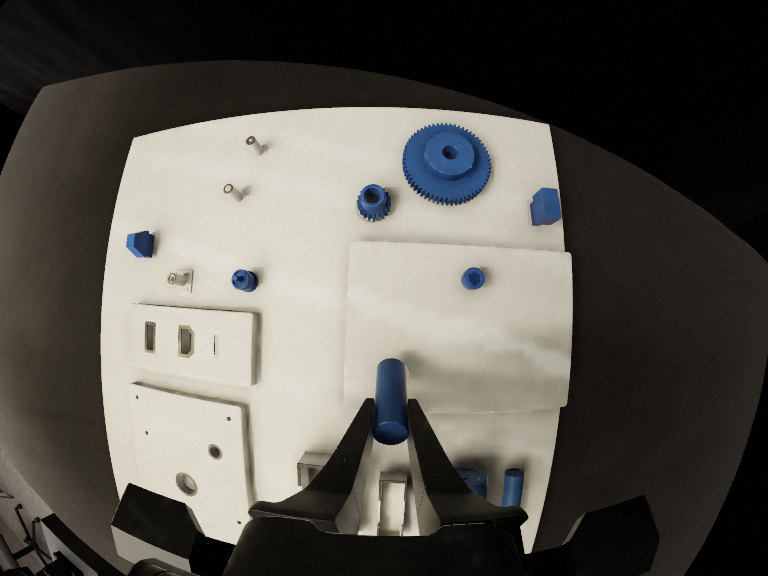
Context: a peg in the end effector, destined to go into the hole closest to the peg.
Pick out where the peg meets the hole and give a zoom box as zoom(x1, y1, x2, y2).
zoom(340, 290, 500, 450)
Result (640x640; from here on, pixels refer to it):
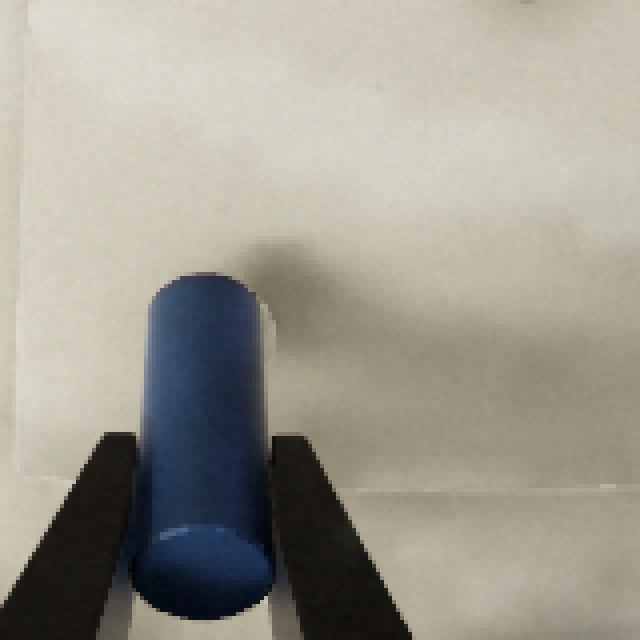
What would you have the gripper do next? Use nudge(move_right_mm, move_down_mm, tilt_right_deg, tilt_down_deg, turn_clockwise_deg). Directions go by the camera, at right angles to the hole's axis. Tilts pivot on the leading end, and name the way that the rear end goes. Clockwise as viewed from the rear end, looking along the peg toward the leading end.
nudge(2.2, 5.2, 0, -28, 0)
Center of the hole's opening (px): [219, 335]
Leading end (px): [204, 317]
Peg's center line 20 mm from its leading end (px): [204, 410]
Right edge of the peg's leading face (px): [262, 317]
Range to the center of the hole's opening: 20.1 cm
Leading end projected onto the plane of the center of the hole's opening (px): [205, 301]
